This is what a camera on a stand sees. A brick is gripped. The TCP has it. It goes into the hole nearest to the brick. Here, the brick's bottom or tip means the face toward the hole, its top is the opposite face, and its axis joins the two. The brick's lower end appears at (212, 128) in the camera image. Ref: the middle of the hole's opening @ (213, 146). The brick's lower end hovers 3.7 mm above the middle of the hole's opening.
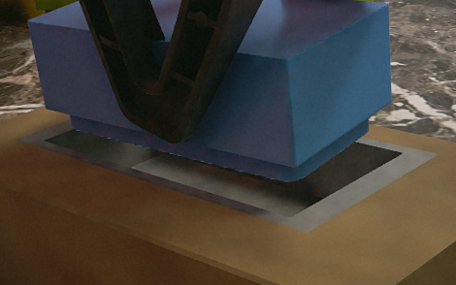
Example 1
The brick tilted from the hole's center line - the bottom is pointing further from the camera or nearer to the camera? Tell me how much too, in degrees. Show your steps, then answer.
Bottom at (212, 128)
10 mm back along its center line: (206, 81)
If it were straight, that would be at (209, 80)
The difference has a component of 0.8 px nearer to the camera
At about 1.5 px/mm, that's 0.8 / 1.5 = 0.5 mm
Its top leans asin(0.5 / 10) = 3° that way, so its bottom points further from the camera
Answer: Further, 3°
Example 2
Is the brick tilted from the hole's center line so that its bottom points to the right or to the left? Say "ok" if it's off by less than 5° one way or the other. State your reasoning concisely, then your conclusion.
Bottom at (212, 128)
10 mm back along its center line: (206, 81)
If it were straight, that would be at (209, 80)
The difference has a component of 2.6 px to the left
At about 5.15 px/mm, that's 2.6 / 5.15 = 0.5 mm
Its top leans asin(0.5 / 10) = 3° that way, so its bottom points to the right
Answer: ok
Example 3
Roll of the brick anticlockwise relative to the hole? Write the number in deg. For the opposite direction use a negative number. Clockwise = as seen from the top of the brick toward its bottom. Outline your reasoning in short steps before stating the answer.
Across its bottom, its midline runs from (110, 106) to (337, 155)
Matched to the hole, that would run from (114, 104) to (333, 158)
So it's rolled about 3° anticlockwise
Answer: 3
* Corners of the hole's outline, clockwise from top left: (42, 140), (159, 96), (403, 153), (290, 217)
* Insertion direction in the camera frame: [0.07, 0.92, 0.40]
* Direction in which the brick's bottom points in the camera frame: [0.12, 0.89, 0.44]
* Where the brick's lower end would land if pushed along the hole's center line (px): (213, 146)
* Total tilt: 4°
